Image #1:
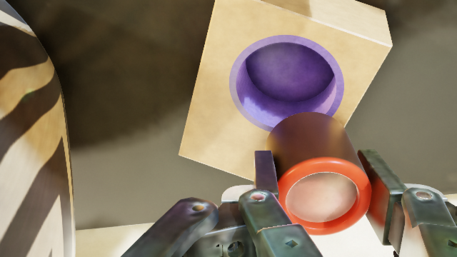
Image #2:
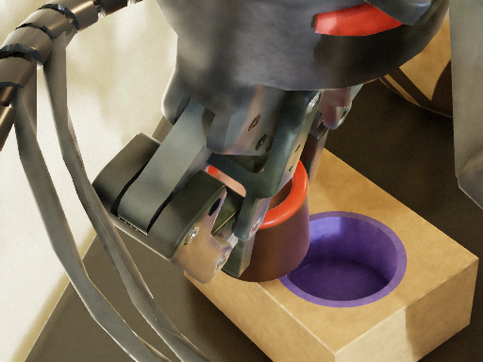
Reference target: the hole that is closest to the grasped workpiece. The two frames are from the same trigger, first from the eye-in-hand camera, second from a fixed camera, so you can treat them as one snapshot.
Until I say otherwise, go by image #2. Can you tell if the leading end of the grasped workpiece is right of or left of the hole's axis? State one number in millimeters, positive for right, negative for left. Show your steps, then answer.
Leading end at [257, 237], hole at [338, 256]
Gap along the axis ≈ 5.0 mm
Pushed straight in, it lands at [258, 247]
Its miss has a component of 80.1 px left
Scale that way ≈ 2.7 px/mm
Offset = 80.1 / 2.7 = 29.7 mm
Final answer: -29.7
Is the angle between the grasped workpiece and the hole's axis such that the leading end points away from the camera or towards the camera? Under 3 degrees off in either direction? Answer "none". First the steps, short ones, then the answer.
If it were straight, the grasped workpiece would be seen about 46° from end-on
It's seen about 33° from end-on
Its tail end leans 46 - 33 = 13° towards the camera, so its leading end points away from the camera
Final answer: Away
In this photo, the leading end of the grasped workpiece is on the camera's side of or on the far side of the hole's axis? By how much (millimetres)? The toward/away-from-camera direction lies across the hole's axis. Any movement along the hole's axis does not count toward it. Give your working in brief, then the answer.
Image #2: leading end at [257, 237], hole at [338, 256]
Image #1: leading end at [306, 148], hole at [284, 89]
Let g be the gap along the axis, d the offset away from image #2's camera, and s the offset to the right in image #2
s ≈ -29.7 mm
In image #2 it looks 6.4 mm out along the axis: 0.7 g + 0.71 d + 0.04 s = 6.4
In image #1 it looks 15.3 mm across the axis (right is positive): -0.75 d - 0.66 s = 15.3
Solving: g = 5.0 mm, d = 5.7 mm
Final answer: 5.7 mm to the far side
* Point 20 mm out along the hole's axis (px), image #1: [279, 115]
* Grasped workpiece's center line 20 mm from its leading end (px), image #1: [313, 175]
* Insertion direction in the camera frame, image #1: [0.22, -0.60, 0.77]
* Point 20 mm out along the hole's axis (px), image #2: [339, 217]
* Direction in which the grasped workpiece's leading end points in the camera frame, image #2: [0.07, 0.59, 0.80]
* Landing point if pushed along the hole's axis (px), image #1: [307, 141]
